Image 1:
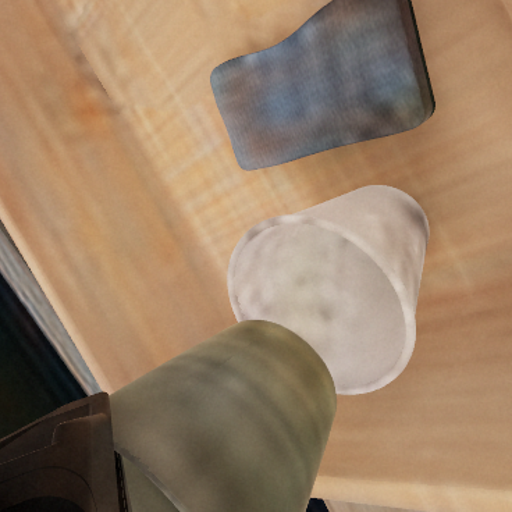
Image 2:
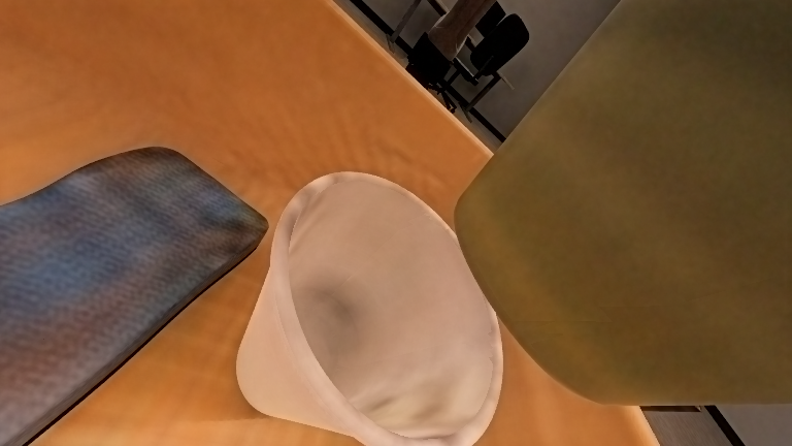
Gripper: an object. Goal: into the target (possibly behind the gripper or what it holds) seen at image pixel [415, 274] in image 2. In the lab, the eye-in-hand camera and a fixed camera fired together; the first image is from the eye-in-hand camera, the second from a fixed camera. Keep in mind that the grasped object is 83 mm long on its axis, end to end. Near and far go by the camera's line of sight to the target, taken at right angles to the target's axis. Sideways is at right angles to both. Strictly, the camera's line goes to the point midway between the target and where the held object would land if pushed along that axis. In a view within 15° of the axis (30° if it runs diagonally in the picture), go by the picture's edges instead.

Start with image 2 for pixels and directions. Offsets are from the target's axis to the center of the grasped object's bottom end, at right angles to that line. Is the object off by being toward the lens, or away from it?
Away from the lens, 3.8 mm.
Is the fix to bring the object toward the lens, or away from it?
Toward the lens, 3.8 mm.
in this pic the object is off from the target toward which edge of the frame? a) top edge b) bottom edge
b
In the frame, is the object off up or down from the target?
down
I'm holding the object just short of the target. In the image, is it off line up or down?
down
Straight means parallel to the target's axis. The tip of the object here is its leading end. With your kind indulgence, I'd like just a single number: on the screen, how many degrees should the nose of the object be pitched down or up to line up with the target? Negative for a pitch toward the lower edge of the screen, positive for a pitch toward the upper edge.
+3°
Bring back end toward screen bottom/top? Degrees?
Toward screen bottom, 3°
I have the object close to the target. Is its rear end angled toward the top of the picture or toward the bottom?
Top
